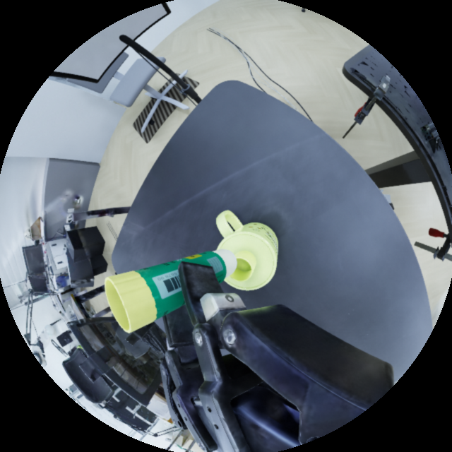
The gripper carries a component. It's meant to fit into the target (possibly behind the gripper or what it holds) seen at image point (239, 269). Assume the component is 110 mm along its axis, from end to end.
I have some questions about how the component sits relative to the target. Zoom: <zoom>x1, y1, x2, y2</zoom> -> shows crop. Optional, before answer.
<zoom>150, 210, 290, 350</zoom>
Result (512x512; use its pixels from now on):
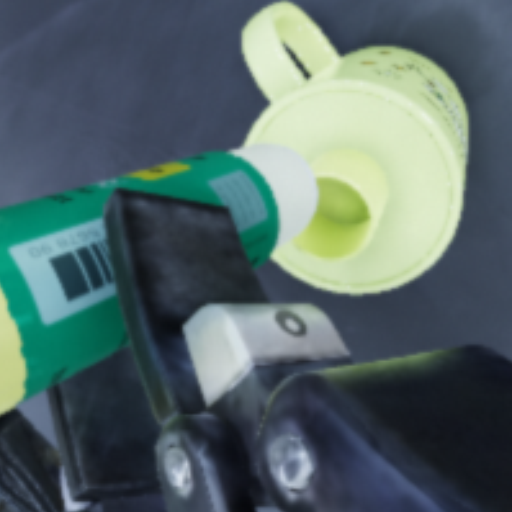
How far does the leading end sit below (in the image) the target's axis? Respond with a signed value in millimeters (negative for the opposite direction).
-17.4
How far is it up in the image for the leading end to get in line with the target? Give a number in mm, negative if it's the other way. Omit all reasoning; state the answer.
-17.4
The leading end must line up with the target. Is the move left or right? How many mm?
right, 8.0 mm
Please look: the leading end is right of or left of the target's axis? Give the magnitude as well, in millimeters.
left, 8.0 mm
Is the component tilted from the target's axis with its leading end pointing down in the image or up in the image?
down
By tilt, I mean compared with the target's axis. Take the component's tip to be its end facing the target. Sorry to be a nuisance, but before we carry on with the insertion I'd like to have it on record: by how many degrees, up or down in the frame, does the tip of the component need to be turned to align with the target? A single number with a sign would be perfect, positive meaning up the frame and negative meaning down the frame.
+4°
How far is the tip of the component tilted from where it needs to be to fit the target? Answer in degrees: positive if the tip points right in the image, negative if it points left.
+11°
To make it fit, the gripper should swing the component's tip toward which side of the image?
Left
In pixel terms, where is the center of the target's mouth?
(326, 218)
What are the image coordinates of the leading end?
(277, 188)
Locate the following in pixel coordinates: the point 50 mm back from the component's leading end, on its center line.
(153, 244)
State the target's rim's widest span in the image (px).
88 px
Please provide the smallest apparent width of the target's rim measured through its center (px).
79 px
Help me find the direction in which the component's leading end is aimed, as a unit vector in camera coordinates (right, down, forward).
[0.50, -0.04, 0.87]
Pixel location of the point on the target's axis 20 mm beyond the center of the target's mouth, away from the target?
(308, 245)
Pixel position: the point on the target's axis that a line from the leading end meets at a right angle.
(305, 250)
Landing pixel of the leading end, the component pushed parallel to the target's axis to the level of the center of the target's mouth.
(302, 163)
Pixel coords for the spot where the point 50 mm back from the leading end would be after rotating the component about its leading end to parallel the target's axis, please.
(193, 271)
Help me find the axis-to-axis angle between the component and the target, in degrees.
12 degrees
